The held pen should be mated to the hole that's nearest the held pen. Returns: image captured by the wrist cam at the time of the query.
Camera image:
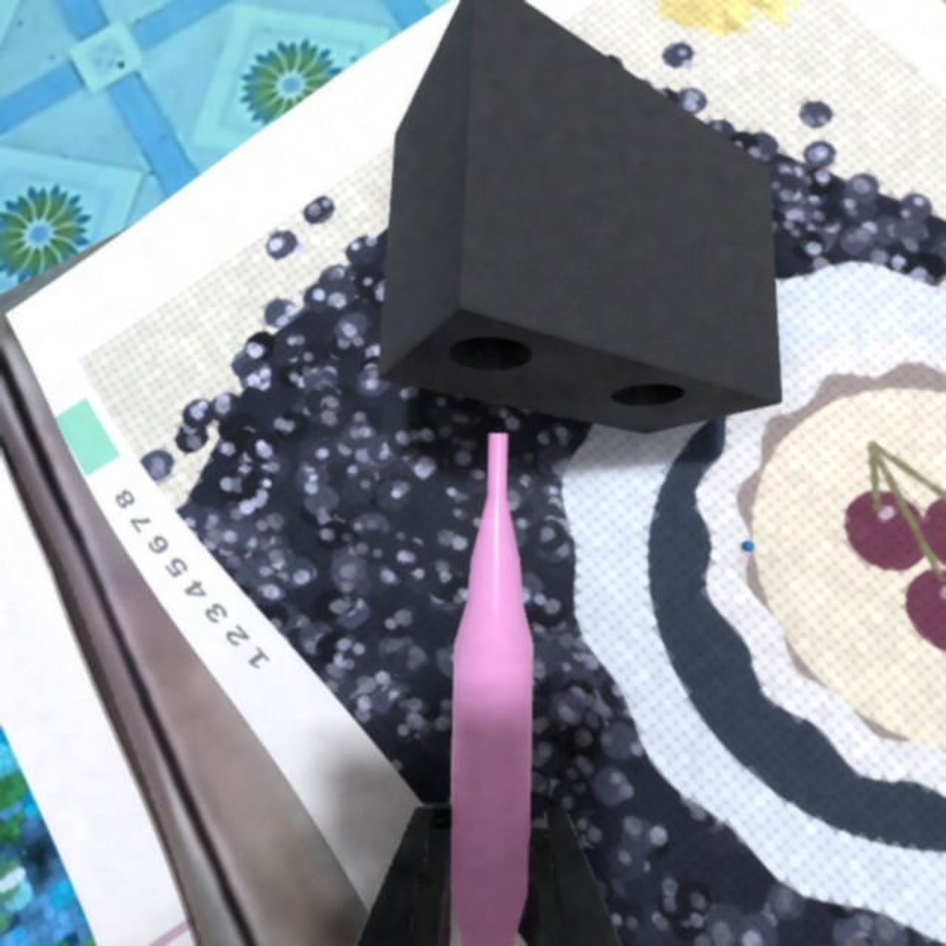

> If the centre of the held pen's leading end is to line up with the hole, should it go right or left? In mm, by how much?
Left, 1.7 mm
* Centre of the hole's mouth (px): (489, 355)
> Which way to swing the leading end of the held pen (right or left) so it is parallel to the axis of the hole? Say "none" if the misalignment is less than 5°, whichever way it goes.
none
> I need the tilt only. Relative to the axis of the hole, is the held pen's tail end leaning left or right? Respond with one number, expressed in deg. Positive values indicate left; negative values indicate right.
-1
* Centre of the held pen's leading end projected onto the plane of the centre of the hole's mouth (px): (501, 347)
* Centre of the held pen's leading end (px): (498, 434)
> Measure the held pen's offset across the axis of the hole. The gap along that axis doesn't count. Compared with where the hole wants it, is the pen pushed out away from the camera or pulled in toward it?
Pulled in
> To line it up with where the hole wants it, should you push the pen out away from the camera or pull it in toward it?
Push out
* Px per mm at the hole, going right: 6.4
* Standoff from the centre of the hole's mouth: 13.3 mm
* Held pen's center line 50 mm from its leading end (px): (491, 790)
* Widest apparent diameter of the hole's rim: 85 px
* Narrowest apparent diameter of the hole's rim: 33 px
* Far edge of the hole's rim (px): (489, 370)
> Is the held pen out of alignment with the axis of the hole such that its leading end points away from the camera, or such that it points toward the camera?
Toward
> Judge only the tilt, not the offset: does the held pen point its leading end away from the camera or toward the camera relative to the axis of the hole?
Toward
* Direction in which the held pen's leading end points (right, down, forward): [0.02, -1.00, 0.05]
